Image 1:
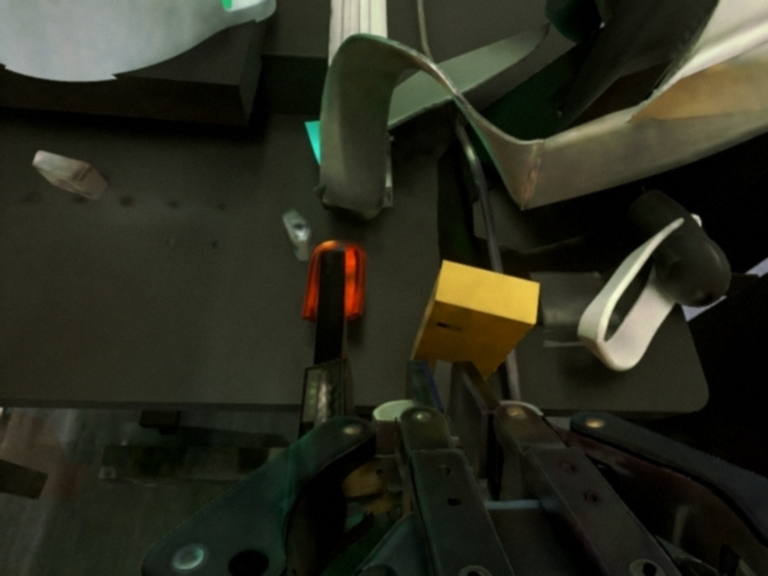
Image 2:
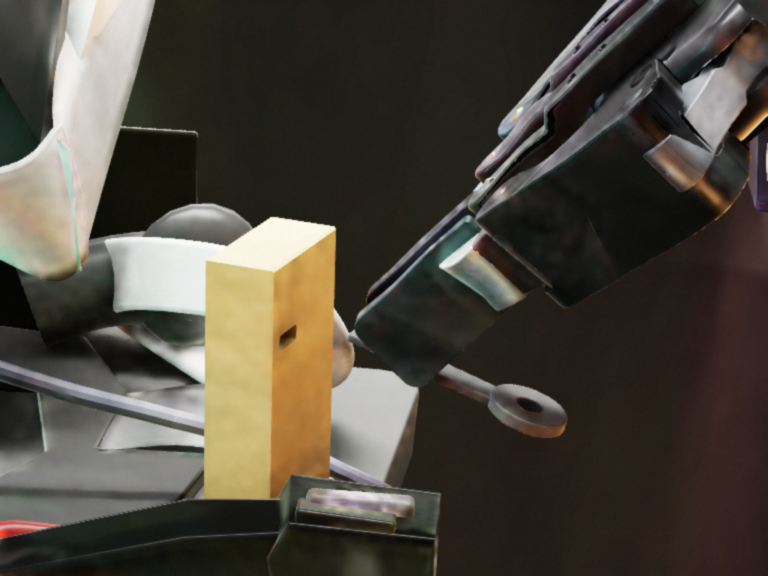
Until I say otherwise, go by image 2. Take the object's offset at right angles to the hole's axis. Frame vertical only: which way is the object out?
Toward the top
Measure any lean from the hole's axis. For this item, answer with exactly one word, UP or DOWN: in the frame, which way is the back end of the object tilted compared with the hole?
DOWN
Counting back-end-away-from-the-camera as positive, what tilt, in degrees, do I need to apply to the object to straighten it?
-8 degrees
